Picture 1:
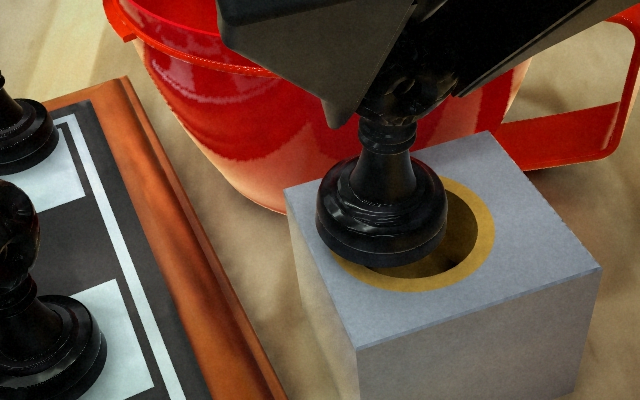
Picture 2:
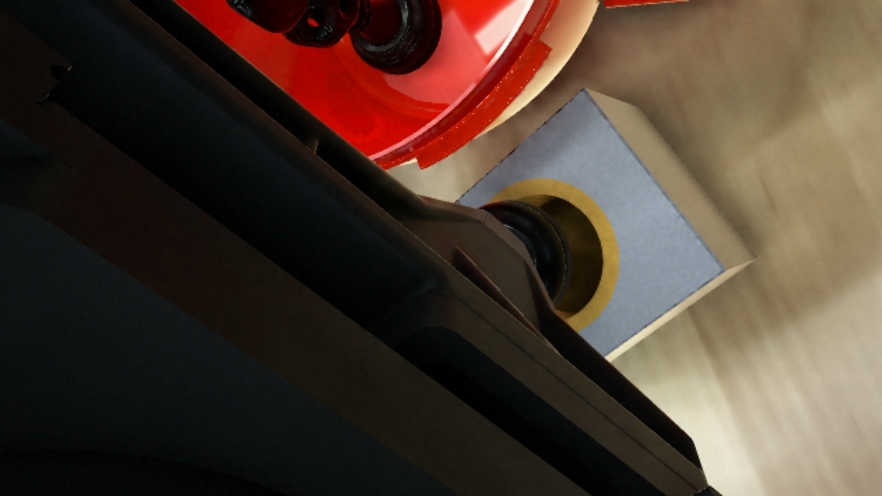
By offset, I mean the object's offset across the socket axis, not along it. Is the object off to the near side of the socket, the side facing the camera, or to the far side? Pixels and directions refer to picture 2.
far
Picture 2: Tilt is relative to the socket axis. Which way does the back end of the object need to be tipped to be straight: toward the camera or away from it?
The back end needs to be tipped away from the camera.
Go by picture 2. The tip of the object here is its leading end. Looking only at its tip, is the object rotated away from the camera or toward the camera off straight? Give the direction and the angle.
Away from the camera, 4°
